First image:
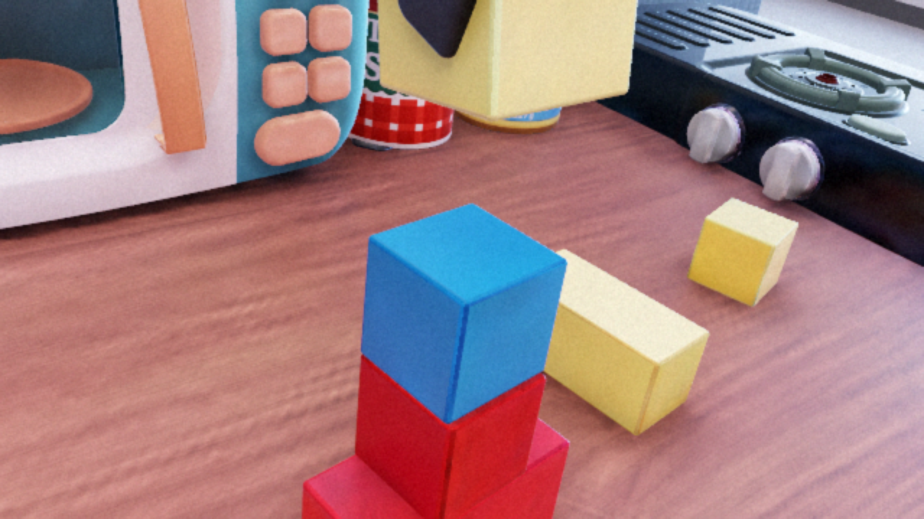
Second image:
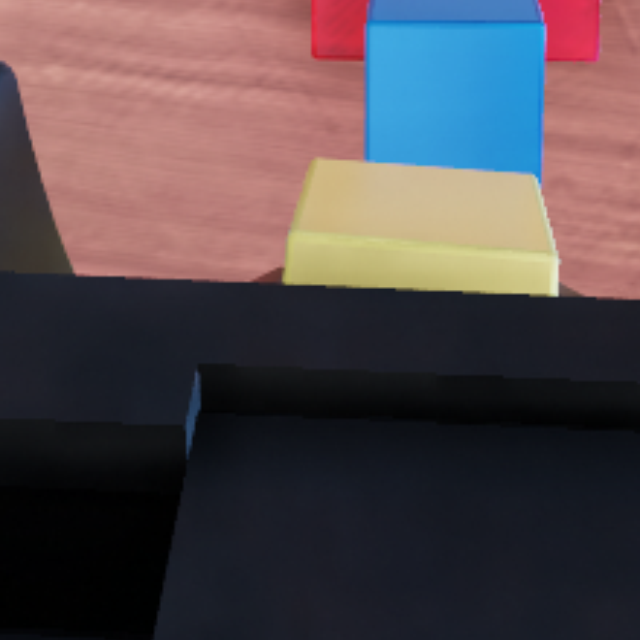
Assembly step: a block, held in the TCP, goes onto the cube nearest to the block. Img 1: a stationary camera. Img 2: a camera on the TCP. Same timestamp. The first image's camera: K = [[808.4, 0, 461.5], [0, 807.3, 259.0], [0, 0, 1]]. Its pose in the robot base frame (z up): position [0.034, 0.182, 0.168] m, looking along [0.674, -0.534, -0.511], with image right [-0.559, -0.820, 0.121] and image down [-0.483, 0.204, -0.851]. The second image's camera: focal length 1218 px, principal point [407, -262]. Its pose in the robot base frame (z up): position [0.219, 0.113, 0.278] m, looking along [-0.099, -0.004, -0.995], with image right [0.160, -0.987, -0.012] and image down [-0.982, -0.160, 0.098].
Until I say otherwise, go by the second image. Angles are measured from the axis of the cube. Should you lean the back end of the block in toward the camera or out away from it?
away
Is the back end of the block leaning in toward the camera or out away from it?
toward
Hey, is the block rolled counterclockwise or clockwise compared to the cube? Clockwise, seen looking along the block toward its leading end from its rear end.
clockwise
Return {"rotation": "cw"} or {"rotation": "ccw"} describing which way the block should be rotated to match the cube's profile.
{"rotation": "ccw"}
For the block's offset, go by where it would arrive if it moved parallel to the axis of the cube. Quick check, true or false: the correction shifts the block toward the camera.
True
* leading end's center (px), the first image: [502, 91]
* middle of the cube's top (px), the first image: [469, 247]
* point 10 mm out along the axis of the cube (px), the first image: [475, 202]
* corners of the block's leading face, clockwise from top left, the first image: [375, 87], [511, 66], [631, 94], [491, 123]
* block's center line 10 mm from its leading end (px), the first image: [504, 28]
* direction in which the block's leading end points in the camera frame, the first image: [-0.02, 0.91, 0.41]
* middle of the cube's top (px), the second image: [454, 108]
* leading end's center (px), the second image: [414, 274]
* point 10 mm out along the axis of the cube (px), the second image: [456, 135]
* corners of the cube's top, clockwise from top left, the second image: [364, 19], [547, 22], [543, 196], [362, 193]
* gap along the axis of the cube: 36 mm
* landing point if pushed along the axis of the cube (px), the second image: [416, 155]
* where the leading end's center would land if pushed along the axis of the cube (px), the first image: [474, 274]
